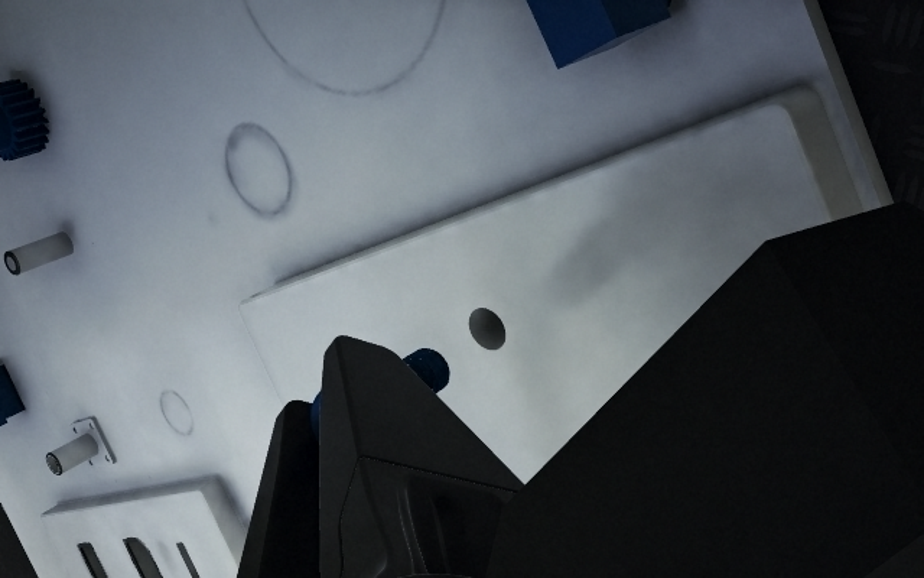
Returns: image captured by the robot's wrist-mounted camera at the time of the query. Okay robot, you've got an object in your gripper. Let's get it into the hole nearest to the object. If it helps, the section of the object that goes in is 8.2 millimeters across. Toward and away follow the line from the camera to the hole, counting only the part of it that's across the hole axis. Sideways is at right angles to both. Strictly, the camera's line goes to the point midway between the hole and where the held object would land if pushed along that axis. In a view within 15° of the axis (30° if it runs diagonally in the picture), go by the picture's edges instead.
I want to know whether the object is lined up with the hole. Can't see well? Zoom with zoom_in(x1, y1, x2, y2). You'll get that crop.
zoom_in(390, 180, 640, 430)
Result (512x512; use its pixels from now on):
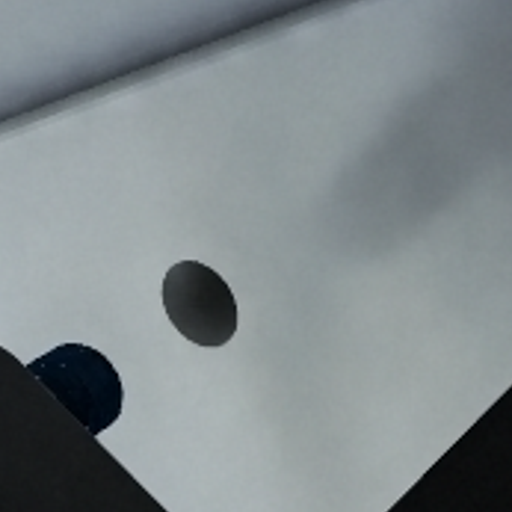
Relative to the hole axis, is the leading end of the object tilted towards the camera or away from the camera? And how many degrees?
Away, 14°
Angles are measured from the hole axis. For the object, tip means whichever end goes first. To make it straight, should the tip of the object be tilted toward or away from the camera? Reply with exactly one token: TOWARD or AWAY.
TOWARD
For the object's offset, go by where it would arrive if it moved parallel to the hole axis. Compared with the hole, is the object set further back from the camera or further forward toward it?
Further forward
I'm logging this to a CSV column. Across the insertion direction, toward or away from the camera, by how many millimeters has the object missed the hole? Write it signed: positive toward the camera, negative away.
10
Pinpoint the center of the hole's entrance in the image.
(198, 304)
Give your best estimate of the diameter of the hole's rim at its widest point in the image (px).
92 px
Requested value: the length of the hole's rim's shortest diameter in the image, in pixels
65 px
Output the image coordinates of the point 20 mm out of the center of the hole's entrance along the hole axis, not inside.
(70, 388)
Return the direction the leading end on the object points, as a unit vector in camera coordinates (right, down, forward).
[0.44, -0.23, 0.87]
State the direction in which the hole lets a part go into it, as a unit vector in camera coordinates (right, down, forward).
[0.60, -0.35, 0.72]
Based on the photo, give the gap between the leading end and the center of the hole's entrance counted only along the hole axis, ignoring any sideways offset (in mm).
28 mm
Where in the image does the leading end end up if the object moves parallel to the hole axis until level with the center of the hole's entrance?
(262, 268)
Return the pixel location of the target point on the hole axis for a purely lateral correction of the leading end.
(16, 423)
